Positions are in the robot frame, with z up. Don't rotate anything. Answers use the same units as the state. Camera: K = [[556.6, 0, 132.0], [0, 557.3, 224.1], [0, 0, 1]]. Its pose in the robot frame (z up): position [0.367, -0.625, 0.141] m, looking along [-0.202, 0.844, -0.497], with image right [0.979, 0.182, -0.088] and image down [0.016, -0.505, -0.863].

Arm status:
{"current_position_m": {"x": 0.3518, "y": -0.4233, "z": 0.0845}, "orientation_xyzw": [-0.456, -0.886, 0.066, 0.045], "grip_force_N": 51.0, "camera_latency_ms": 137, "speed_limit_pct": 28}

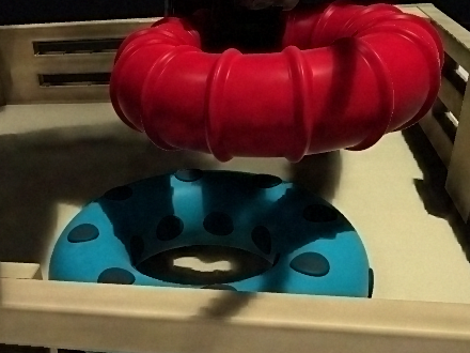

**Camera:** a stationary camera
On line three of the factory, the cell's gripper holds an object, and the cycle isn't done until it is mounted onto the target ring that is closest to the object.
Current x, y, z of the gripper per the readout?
{"x": 0.3518, "y": -0.4233, "z": 0.0845}
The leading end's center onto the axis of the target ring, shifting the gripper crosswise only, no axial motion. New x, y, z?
{"x": 0.3332, "y": -0.4522, "z": 0.0845}
